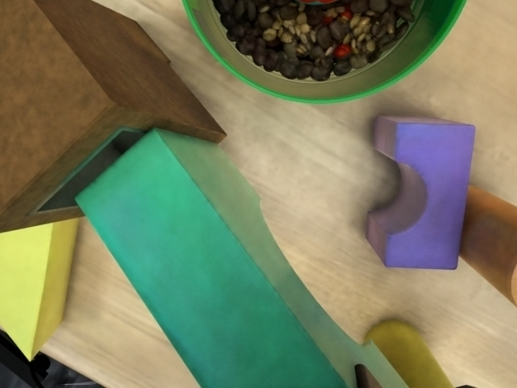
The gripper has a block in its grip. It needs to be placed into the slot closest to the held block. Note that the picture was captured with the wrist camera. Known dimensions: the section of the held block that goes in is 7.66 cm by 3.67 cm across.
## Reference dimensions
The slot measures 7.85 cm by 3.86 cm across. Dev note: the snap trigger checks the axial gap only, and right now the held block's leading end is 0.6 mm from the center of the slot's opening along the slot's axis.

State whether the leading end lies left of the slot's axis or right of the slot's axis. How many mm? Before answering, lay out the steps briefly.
Leading end at (160, 164), slot at (141, 170)
Gap along the axis ≈ 0.6 mm
Pushed straight in, it lands at (159, 163)
Its miss has a component of 19.1 px right
Scale that way ≈ 2.49 px/mm
Offset = 19.1 / 2.49 = 7.7 mm
So: right, 7.7 mm
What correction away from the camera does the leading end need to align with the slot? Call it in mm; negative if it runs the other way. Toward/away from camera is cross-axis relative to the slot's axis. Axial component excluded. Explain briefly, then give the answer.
Leading end at (160, 164), slot at (141, 170)
Gap along the axis ≈ 0.6 mm
Pushed straight in, it lands at (159, 163)
Its miss has a component of 5.1 px away from the camera
Scale that way ≈ 0.71 px/mm
Offset = 5.1 / 0.71 = 7.2 mm
So: -7.2
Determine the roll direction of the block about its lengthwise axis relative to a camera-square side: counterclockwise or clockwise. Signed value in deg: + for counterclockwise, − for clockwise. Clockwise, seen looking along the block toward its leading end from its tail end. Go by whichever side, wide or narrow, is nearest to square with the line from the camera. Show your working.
Across its leading end, its midline runs from (129, 191) to (192, 136)
Square to the camera, that would run from (123, 190) to (195, 139)
So it's rolled about 19° counterclockwise
So: 19
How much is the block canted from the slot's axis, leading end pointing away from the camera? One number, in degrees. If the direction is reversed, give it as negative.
0
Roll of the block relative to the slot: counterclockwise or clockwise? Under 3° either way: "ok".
ok
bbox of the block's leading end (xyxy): [72, 125, 217, 196]
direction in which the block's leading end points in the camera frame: [-0.62, -0.77, 0.18]
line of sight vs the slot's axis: 73°
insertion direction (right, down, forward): [-0.63, -0.76, 0.18]
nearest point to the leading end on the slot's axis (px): (141, 171)
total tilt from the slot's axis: 1°
